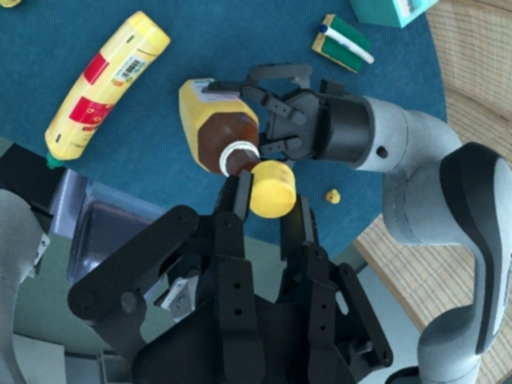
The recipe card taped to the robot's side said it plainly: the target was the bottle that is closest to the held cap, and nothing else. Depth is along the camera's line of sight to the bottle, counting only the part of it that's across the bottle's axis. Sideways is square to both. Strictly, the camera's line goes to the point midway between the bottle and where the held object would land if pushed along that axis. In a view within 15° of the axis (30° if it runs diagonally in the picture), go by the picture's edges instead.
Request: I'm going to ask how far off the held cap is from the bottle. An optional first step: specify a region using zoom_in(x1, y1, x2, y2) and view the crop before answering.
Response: zoom_in(210, 120, 310, 220)
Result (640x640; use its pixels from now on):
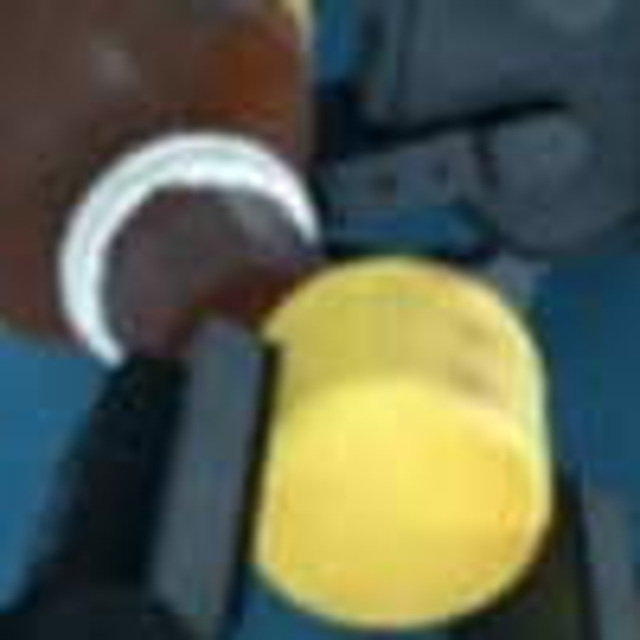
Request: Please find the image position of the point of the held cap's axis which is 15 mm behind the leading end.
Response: (385, 484)
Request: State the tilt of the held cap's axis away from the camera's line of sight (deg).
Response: 36 deg
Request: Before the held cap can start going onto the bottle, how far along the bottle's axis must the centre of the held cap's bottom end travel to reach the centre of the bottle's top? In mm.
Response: 12.2 mm
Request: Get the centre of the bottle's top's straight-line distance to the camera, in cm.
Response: 15.3 cm
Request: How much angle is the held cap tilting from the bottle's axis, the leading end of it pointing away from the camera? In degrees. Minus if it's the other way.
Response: 14
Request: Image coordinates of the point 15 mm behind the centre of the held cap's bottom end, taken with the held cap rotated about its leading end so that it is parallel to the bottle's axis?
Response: (458, 480)
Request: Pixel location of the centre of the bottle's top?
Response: (254, 355)
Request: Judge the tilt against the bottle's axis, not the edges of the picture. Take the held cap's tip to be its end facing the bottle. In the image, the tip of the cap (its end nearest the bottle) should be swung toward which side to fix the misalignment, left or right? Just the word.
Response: left
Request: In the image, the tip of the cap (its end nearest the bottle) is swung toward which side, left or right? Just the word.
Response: right
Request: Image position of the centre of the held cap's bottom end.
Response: (389, 387)
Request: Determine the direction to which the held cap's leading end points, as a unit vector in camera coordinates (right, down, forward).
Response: [0.07, -0.63, 0.78]
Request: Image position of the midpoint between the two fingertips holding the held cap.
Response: (370, 515)
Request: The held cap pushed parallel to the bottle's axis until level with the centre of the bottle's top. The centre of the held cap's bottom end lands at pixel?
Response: (339, 321)
